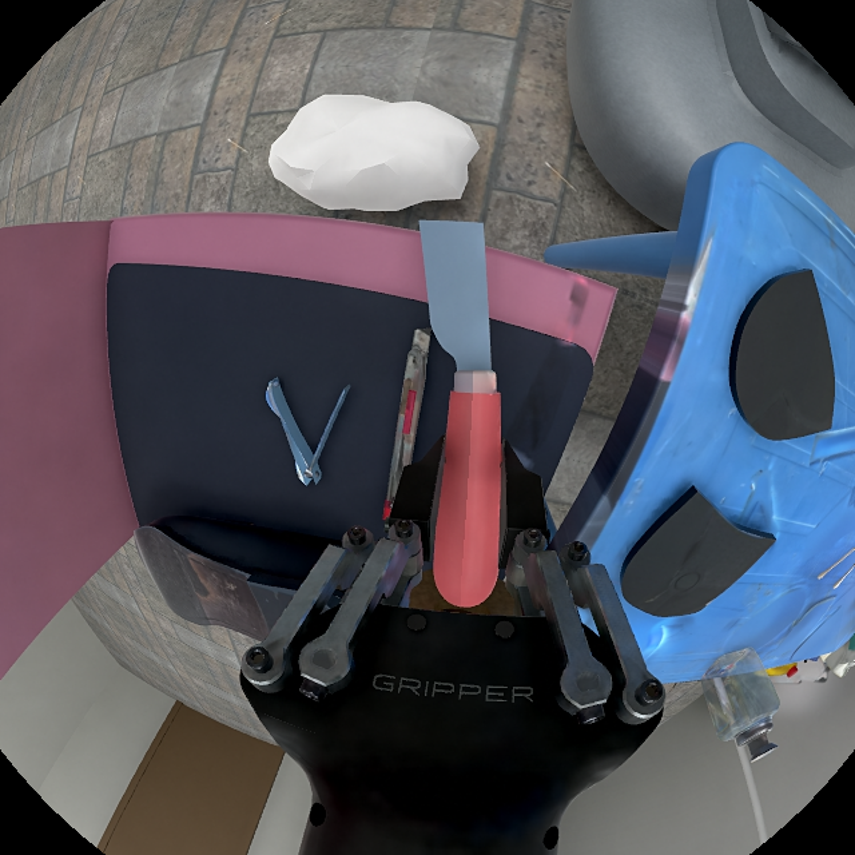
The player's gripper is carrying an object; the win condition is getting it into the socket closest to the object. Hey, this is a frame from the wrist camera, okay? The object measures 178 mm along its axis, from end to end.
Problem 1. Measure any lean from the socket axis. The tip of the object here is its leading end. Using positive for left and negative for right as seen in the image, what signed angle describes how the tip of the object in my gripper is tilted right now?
-10°
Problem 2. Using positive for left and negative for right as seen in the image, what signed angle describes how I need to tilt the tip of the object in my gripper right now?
10°
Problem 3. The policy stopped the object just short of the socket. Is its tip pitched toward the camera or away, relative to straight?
Its tip is pitched toward the camera.
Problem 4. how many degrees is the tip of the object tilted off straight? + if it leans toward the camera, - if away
+10°
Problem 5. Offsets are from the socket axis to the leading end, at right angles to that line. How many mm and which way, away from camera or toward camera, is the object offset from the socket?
1.9 mm away from the camera.
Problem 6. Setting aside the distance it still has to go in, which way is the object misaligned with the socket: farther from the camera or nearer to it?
Farther
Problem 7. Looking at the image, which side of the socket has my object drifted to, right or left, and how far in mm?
Left, 1.9 mm
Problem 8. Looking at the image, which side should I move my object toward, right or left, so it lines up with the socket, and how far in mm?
Right, 1.9 mm
